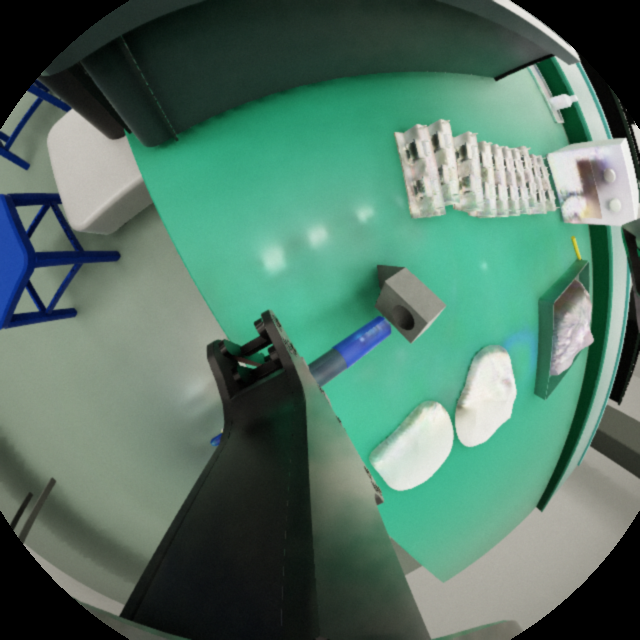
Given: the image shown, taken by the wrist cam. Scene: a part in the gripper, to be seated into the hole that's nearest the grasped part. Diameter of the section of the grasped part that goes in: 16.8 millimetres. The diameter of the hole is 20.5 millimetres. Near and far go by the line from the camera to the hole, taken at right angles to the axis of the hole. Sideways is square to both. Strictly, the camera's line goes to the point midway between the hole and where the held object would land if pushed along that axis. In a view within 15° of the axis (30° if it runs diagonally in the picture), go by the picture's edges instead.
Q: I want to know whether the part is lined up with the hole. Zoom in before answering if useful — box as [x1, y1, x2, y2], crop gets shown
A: [300, 280, 440, 420]
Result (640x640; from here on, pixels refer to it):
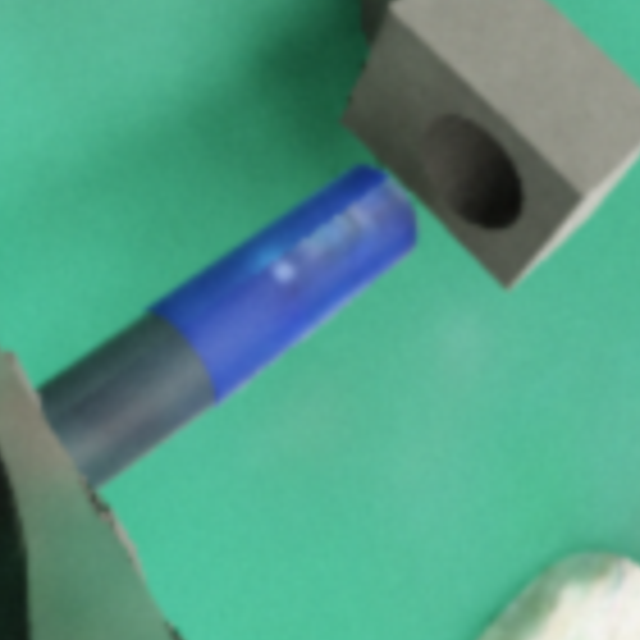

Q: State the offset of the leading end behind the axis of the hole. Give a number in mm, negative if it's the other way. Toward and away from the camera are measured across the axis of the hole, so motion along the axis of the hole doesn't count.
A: 10

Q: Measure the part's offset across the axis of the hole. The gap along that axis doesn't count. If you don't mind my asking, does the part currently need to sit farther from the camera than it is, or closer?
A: closer

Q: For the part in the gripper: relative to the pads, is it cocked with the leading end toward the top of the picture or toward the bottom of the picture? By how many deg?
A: Up, 1°

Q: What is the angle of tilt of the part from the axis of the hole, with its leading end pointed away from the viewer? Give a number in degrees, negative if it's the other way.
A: -1
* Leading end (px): (384, 205)
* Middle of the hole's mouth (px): (470, 172)
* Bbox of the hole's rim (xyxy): [419, 113, 523, 229]
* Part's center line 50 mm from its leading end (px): (136, 388)
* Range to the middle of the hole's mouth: 18.2 cm
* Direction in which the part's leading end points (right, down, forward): [0.79, -0.51, 0.34]
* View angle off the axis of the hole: 54°
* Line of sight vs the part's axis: 59°
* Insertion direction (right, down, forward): [0.78, -0.51, 0.36]
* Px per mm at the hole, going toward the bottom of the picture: 6.5
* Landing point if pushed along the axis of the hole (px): (423, 175)
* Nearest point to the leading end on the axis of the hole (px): (431, 204)
